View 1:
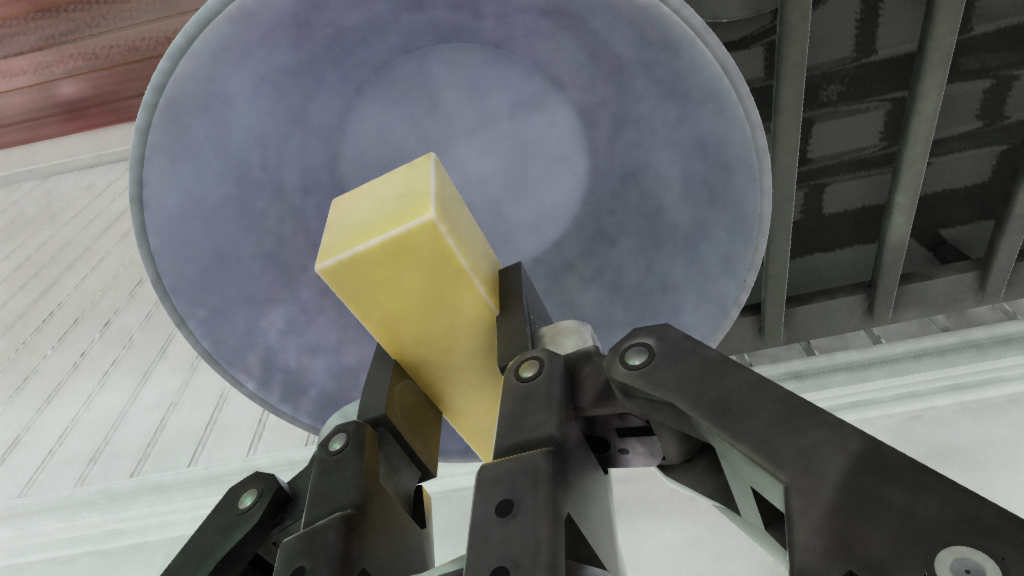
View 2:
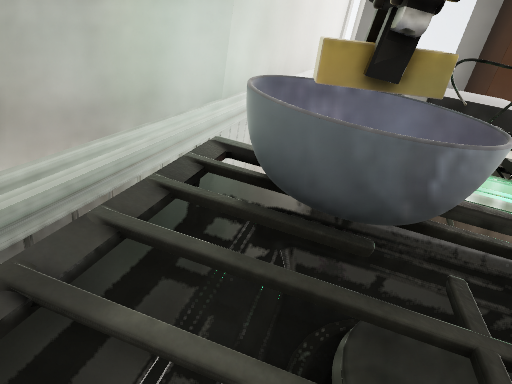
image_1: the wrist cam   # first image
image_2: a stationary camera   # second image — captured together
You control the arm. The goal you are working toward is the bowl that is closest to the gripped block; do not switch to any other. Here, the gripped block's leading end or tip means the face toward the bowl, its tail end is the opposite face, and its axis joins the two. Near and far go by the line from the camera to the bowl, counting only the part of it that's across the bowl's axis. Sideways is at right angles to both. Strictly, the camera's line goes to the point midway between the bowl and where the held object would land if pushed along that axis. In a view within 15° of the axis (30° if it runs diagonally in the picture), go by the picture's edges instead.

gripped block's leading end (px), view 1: (464, 296)
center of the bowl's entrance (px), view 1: (465, 273)
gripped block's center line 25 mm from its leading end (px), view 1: (469, 365)
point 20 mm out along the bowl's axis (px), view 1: (464, 319)
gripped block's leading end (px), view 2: (373, 87)
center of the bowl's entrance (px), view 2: (369, 103)
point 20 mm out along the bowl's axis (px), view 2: (379, 72)
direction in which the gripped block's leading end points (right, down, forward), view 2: [-0.11, 0.87, 0.48]
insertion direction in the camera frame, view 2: [-0.16, 0.88, 0.45]
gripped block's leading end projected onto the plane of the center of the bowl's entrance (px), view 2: (369, 102)
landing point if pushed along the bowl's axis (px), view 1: (464, 274)
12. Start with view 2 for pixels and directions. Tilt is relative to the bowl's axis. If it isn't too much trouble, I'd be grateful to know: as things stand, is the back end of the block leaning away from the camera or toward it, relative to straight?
Toward
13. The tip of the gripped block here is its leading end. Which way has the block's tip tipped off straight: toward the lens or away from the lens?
Away from the lens, by 3°.
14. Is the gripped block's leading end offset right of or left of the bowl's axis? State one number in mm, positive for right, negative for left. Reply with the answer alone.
-0.3
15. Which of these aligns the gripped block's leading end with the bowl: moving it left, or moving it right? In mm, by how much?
right, 0.3 mm
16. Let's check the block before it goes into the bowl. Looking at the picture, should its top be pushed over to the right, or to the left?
Right
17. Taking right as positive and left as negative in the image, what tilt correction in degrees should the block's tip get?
-2°
